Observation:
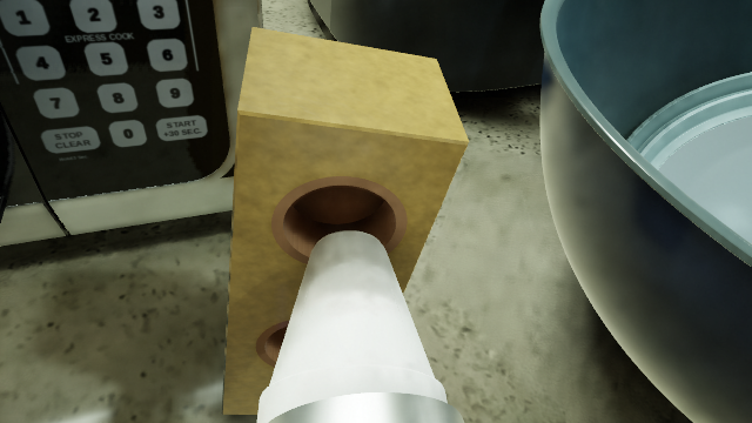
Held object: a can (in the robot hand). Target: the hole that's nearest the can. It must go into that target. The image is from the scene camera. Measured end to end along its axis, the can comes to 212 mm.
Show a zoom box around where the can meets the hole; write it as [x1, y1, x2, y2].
[170, 63, 530, 423]
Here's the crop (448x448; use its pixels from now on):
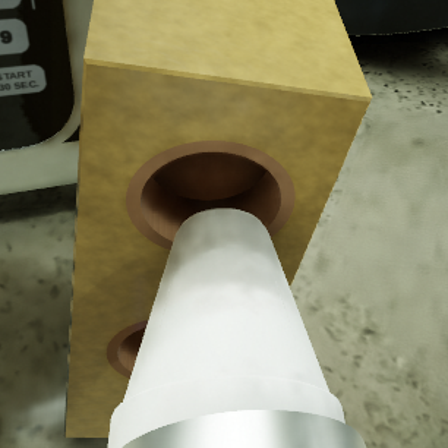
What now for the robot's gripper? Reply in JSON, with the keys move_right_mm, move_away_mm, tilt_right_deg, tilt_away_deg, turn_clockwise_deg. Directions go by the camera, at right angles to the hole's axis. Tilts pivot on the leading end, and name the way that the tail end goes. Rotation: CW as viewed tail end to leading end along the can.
{"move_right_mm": -1.5, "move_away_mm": -3.7, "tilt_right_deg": 2, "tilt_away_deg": -3, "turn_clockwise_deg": 0}
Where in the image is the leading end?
(221, 229)
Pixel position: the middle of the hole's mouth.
(211, 203)
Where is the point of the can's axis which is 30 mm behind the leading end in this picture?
(228, 371)
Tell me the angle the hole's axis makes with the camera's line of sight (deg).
45 degrees
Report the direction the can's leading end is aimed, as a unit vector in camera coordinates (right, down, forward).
[-0.07, -0.73, 0.68]
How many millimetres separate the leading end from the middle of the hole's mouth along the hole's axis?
4 mm
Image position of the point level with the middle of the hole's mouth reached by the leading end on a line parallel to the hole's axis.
(220, 215)
